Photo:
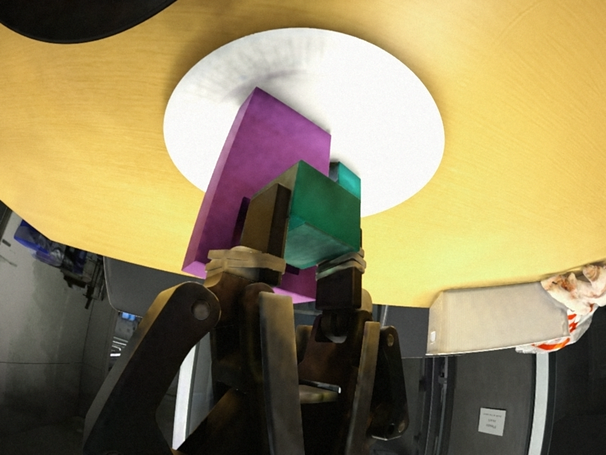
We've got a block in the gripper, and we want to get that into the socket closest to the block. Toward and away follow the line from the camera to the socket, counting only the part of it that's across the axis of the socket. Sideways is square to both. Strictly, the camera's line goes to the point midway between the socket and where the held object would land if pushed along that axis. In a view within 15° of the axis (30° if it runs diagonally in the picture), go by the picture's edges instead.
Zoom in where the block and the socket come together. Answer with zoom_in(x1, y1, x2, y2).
zoom_in(160, 140, 330, 310)
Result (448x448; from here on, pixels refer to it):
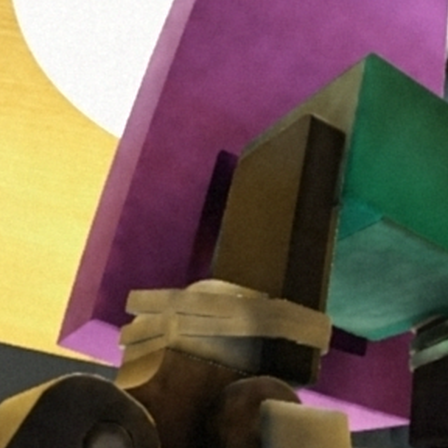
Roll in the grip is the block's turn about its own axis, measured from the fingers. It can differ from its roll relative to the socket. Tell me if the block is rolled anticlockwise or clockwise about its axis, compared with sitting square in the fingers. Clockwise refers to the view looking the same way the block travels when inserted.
Clockwise
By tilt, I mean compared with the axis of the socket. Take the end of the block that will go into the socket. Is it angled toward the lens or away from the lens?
Toward the lens
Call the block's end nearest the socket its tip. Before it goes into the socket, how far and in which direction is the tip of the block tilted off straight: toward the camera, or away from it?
3° toward the camera
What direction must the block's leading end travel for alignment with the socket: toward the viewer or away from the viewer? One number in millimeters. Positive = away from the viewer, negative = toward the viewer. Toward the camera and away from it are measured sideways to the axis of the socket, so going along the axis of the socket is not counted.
+0.3
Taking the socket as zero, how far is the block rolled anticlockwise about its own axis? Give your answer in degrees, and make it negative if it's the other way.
-1
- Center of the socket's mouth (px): x=292, y=257
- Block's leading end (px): x=307, y=248
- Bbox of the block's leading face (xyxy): [206, 145, 389, 346]
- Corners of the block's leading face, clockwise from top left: x=240, y=145, x=389, y=224, x=373, y=346, x=206, y=277
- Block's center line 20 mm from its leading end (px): x=374, y=214
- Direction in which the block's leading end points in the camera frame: [-0.64, 0.30, 0.71]
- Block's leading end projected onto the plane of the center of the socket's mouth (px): x=290, y=256
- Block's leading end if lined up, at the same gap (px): x=309, y=248
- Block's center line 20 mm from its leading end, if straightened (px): x=370, y=216
